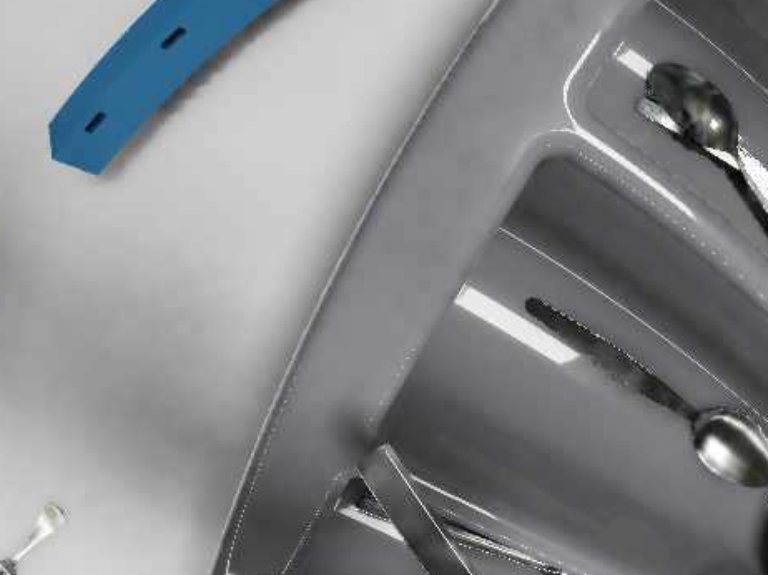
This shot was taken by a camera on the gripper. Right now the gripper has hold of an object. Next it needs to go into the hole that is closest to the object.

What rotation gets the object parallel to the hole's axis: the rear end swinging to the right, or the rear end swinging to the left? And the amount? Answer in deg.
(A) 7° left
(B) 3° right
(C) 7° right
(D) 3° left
A
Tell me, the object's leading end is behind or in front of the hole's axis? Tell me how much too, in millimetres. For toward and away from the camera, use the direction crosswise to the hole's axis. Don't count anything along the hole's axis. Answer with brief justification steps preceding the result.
Leading end at (370, 453), hole at (173, 38)
Gap along the axis ≈ 191.8 mm
Pushed straight in, it lands at (174, 37)
Its miss has a component of 0.8 px toward the viewer
Scale that way ≈ 1.81 px/mm
Offset = 0.8 / 1.81 = 0.4 mm
Final answer: 0.4 mm in front
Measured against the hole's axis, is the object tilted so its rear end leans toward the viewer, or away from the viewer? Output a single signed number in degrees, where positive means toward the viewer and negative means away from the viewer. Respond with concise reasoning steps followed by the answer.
If it were straight, the object would be seen about 82° from end-on
It's seen about 93° from end-on
Its rear end leans 93 - 82 = 11° away from the viewer, so its leading end points toward the viewer
Final answer: -11
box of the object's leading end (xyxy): [352, 441, 388, 466]
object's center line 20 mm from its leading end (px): (416, 518)
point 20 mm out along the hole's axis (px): (182, 60)
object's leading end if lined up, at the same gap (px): (368, 454)
